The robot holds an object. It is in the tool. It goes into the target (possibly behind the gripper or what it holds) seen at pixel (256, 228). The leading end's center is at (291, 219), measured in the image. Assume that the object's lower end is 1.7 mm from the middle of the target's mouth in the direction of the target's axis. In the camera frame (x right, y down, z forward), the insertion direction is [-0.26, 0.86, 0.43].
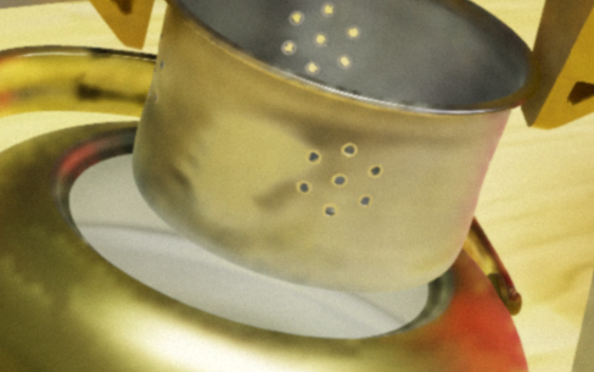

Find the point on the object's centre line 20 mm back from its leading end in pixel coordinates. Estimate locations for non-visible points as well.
(318, 126)
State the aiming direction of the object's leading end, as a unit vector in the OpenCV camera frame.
[-0.26, 0.86, 0.43]
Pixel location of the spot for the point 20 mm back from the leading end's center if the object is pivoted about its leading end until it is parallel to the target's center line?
(319, 126)
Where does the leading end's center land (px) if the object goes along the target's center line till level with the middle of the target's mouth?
(289, 226)
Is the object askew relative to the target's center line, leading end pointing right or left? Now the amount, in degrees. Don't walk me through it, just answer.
0 deg
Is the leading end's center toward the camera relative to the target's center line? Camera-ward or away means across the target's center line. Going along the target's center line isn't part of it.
No
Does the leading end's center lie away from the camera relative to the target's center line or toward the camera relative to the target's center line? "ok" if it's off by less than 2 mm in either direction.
Away
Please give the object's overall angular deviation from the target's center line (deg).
0
